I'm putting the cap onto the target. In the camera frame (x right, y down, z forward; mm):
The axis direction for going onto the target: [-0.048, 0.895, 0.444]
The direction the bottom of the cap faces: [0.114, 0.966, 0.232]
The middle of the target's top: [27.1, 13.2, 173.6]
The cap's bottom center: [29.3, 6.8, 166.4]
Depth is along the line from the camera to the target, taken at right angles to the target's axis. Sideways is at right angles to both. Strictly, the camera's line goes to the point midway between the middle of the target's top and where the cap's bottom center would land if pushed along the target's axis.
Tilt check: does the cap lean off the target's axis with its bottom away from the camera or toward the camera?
toward

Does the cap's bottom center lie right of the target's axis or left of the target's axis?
right

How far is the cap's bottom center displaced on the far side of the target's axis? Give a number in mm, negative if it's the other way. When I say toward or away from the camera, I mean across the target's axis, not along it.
-3

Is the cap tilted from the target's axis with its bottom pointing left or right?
right
